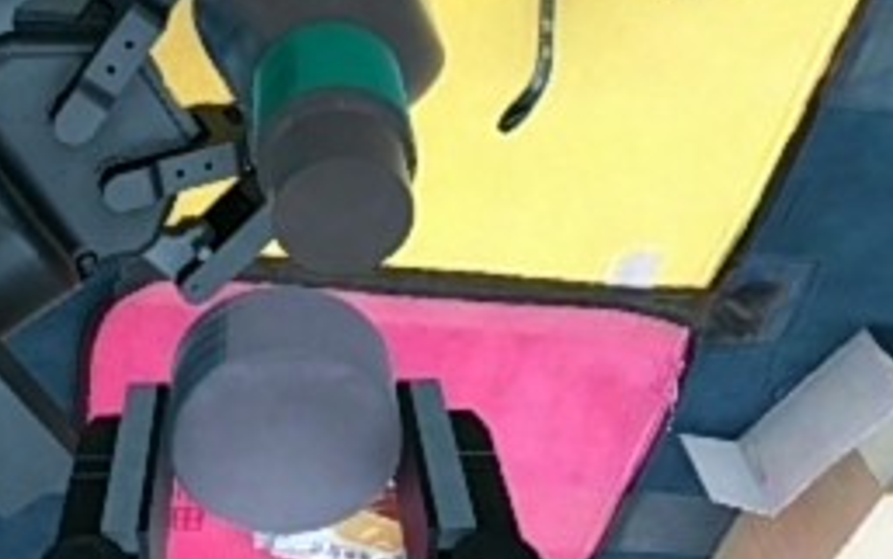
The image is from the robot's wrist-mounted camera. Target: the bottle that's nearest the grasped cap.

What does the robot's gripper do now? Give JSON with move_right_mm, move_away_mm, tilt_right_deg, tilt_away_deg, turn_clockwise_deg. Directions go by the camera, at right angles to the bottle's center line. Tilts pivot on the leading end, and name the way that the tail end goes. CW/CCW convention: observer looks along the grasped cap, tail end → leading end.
{"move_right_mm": 15.0, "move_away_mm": 7.1, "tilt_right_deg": 0, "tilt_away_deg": 7, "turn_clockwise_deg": 0}
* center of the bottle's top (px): (342,218)
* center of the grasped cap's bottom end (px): (281,377)
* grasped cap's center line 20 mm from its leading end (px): (284,452)
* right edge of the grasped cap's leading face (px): (392,367)
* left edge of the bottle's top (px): (270,226)
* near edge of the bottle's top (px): (337,158)
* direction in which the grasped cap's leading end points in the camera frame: [0.01, -0.51, 0.86]
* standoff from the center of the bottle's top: 54.6 mm
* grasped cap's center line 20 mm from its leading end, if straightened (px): (286,463)
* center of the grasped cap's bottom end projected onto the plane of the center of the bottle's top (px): (271,199)
